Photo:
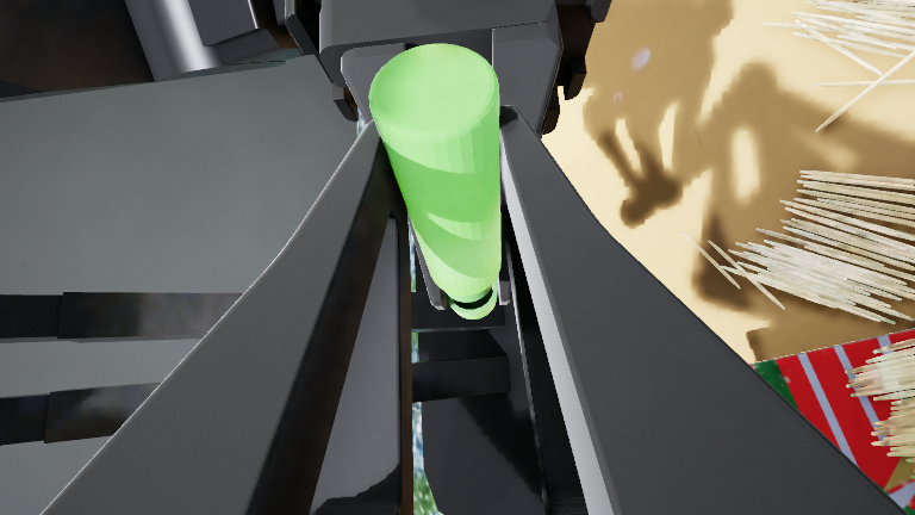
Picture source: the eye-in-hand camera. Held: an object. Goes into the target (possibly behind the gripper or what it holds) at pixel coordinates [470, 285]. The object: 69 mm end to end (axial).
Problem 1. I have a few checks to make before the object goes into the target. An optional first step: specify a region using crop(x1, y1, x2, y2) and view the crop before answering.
crop(360, 160, 540, 340)
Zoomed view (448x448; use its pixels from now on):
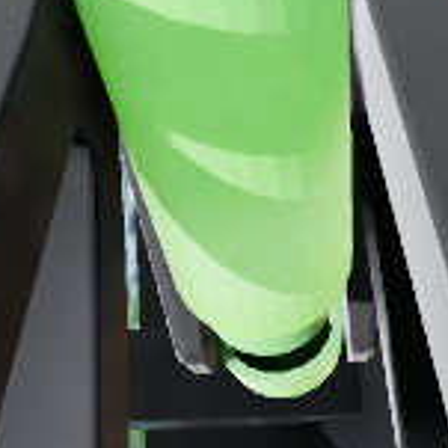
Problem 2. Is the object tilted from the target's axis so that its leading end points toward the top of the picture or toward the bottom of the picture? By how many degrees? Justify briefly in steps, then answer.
Leading end at (267, 294)
50 mm back along its center line: (217, 16)
If it were straight, that would be at (231, 167)
The difference has a component of 158.6 px toward the top of the picture
At about 13.42 px/mm, that's 158.6 / 13.42 = 11.8 mm
Its rear end leans asin(11.8 / 50) = 14° that way, so its leading end points toward the bottom of the picture
So: 14 deg down
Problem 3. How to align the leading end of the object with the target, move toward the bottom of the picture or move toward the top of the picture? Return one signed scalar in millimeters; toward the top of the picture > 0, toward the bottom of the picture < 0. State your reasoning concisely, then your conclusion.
Leading end at (267, 294), target at (274, 314)
Gap along the axis ≈ 25.9 mm
Pushed straight in, it lands at (277, 327)
Its miss has a component of 13.1 px toward the bottom of the picture
Scale that way ≈ 7.26 px/mm
Offset = 13.1 / 7.26 = 1.8 mm
So: 1.8
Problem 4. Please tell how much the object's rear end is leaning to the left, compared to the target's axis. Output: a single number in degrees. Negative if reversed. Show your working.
Leading end at (267, 294)
50 mm back along its center line: (217, 16)
If it were straight, that would be at (231, 167)
The difference has a component of 16.8 px to the left
At about 14.15 px/mm, that's 16.8 / 14.15 = 1.2 mm
Its rear end leans asin(1.2 / 50) = 1° that way, so its leading end points to the right
So: 1
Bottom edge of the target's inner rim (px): (275, 373)
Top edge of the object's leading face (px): (268, 235)
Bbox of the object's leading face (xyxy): [203, 236, 333, 355]
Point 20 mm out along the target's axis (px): (267, 287)
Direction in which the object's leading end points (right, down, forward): [0.09, 0.44, 0.89]
